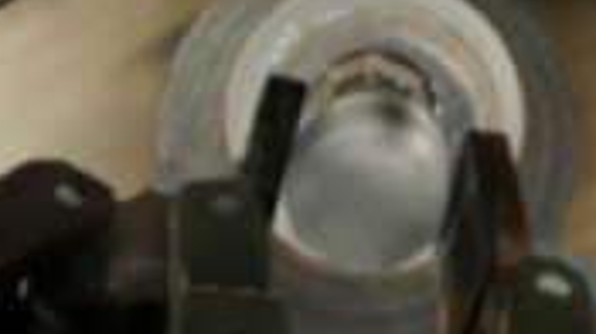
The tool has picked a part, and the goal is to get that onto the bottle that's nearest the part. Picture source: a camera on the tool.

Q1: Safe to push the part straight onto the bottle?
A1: Not yet. Swing the part's rear end 26° toward the top of the picture, pivoting on its lower end. Move the part 8.5 mm toward the top of the picture. Then guide it straight on.
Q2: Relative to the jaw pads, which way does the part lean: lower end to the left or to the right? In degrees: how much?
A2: Right, 1°
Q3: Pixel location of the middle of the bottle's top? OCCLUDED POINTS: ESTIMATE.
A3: (369, 117)
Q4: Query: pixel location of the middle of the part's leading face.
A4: (369, 166)
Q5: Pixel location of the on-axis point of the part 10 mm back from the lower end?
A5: (368, 195)
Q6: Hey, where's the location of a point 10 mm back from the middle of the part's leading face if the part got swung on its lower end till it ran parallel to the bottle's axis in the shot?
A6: (368, 166)
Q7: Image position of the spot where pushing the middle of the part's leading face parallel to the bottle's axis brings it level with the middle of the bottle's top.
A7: (369, 166)
